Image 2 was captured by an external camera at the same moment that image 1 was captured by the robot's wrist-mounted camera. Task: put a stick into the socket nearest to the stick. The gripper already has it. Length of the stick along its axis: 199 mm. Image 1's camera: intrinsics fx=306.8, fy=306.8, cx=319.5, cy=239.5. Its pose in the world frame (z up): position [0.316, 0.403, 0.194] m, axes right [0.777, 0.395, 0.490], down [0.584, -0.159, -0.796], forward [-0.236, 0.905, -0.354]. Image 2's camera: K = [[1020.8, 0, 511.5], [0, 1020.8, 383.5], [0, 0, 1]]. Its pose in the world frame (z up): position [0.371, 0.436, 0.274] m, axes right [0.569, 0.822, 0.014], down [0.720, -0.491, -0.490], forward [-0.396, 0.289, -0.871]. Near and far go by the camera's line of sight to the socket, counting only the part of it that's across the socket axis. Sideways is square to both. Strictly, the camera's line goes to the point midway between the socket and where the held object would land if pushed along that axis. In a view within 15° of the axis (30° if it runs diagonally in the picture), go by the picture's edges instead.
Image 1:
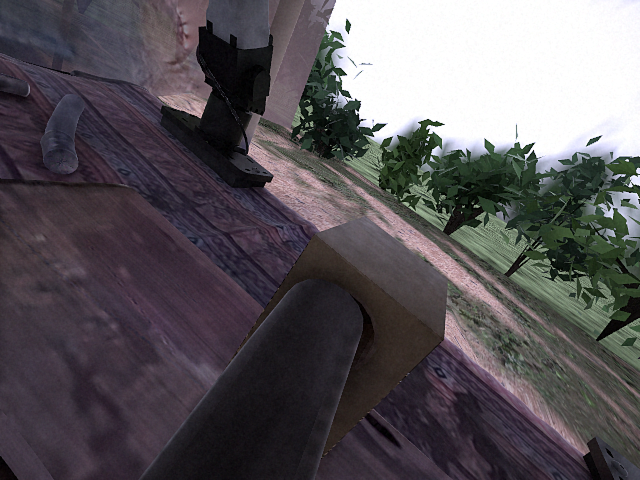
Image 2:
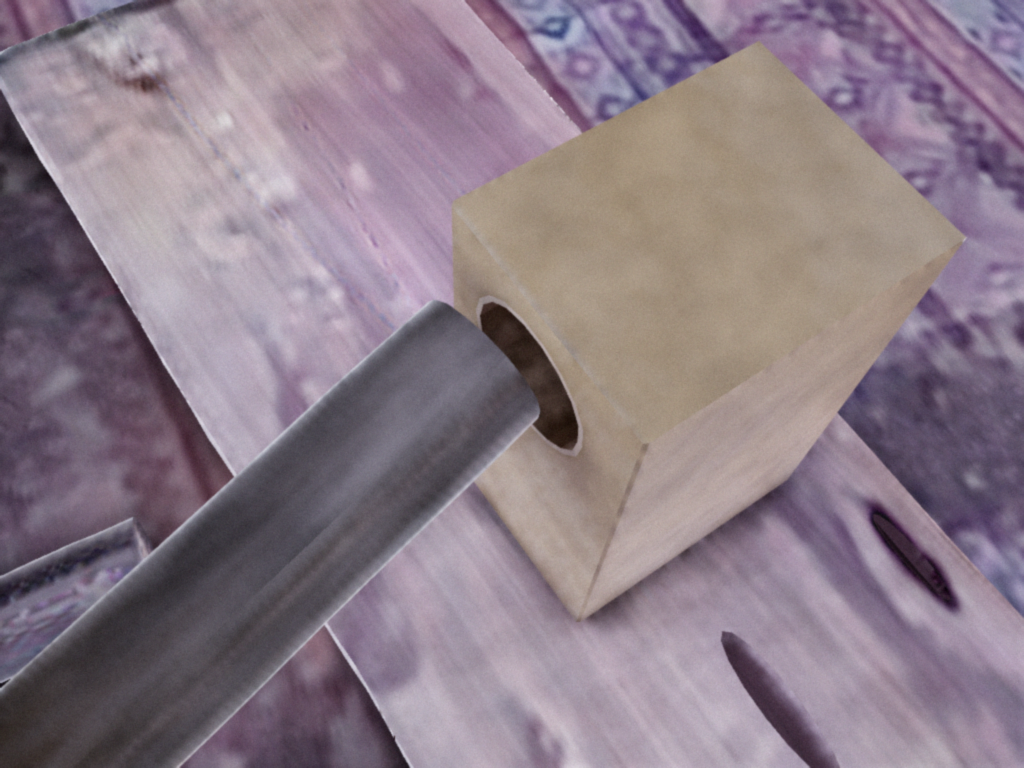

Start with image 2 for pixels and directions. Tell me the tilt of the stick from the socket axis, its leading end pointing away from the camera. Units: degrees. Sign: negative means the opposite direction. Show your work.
If it were straight, the stick would be seen about 74° from end-on
It's seen about 77° from end-on
Its tail end leans 77 - 74 = 3° away from the camera, so its leading end points toward the camera
Final answer: -3
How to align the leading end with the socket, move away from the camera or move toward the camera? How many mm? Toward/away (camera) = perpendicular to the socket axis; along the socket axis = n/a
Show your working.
Image 2: leading end at [483, 360], socket at [527, 376]
Image 1: leading end at [321, 315], socket at [332, 328]
Let g be the gap along the axis, d the offset away from image 2's camera, and s the offset downward in image 2
s ≈ -5.4 mm
In image 2 it looks 4.2 mm out along the axis: 0.95 g + 0.3 d + 0.01 s = 4.2
In image 1 it looks -0.5 mm out along the axis: 0.54 g + 0.78 d + 0.31 s = -0.5
Solving: g = 5.1 mm, d = -2.0 mm
Final answer: Away, 2.0 mm
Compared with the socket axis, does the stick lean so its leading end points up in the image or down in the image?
Up
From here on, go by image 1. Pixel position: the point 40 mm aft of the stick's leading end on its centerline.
[245, 460]
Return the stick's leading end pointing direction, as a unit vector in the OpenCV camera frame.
[0.31, -0.37, 0.88]
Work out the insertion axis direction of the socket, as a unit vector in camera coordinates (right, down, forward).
[0.39, -0.16, 0.90]
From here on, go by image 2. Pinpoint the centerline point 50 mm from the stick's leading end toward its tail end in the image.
[216, 610]
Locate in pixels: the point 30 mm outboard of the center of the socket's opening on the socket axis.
[351, 482]
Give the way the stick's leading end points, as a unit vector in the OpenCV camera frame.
[0.70, -0.67, 0.23]
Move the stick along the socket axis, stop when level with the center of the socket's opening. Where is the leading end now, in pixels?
[512, 342]
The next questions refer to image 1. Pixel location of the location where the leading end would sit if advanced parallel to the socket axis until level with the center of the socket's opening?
[328, 309]
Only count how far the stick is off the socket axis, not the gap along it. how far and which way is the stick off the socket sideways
4.4 mm left
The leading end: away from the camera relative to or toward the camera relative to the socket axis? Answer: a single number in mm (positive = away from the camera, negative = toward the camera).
-3.8
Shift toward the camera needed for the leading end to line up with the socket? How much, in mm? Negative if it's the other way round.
-3.8
